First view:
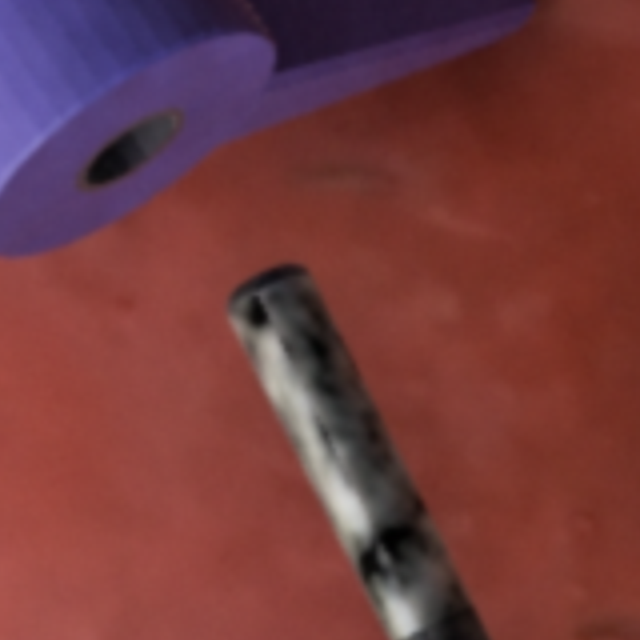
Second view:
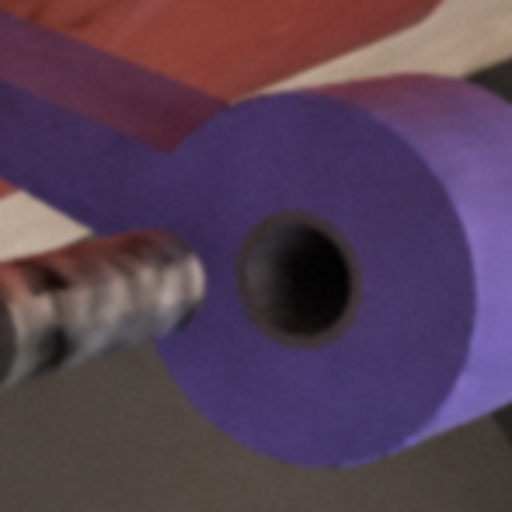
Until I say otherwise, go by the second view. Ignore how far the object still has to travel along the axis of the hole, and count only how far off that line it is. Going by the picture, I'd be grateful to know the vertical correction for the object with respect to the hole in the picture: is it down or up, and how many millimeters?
Down, 3.1 mm

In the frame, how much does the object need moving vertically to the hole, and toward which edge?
3.1 mm, toward the bottom edge

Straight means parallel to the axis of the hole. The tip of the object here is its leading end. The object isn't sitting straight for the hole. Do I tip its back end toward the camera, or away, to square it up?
Away

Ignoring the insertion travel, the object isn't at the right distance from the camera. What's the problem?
It's too far from the camera.

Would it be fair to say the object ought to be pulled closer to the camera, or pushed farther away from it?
pulled
